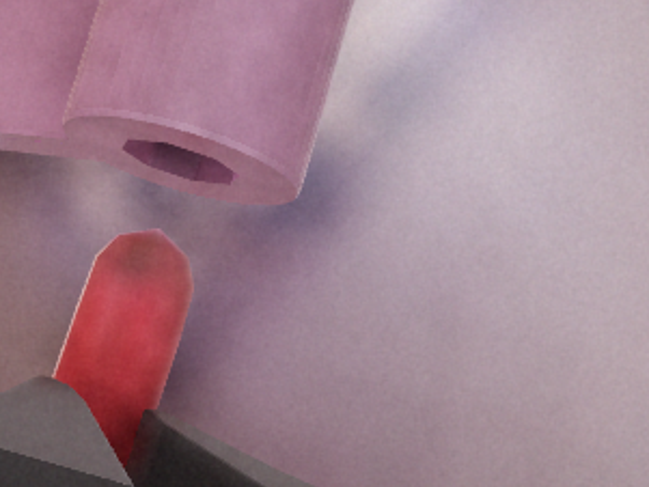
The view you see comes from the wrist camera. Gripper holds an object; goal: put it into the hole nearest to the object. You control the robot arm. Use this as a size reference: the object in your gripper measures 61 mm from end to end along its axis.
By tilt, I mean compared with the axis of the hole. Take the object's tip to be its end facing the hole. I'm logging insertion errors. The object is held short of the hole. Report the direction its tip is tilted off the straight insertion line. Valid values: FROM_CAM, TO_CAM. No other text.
TO_CAM
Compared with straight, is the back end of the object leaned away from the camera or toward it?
Away from the camera
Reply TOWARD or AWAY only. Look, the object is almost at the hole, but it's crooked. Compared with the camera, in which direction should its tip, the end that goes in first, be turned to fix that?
AWAY
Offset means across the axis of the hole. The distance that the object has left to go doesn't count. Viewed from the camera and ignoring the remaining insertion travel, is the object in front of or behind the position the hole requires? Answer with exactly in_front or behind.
behind
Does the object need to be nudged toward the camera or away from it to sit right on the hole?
Toward it
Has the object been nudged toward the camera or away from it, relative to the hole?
Away from it
